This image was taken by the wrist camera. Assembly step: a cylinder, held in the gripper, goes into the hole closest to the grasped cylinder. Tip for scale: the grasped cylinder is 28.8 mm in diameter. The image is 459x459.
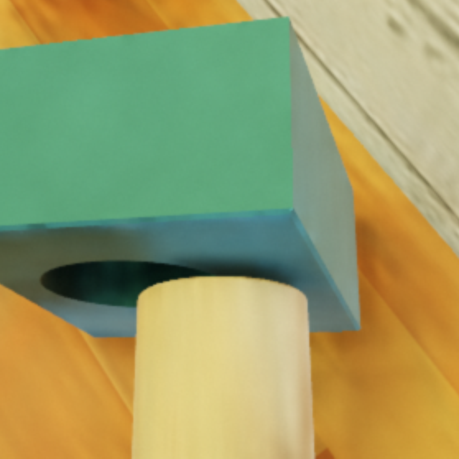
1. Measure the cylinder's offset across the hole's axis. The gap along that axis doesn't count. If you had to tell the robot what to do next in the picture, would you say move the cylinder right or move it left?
I'd say move it left.

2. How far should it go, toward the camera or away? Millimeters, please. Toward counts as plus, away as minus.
-5.8 mm
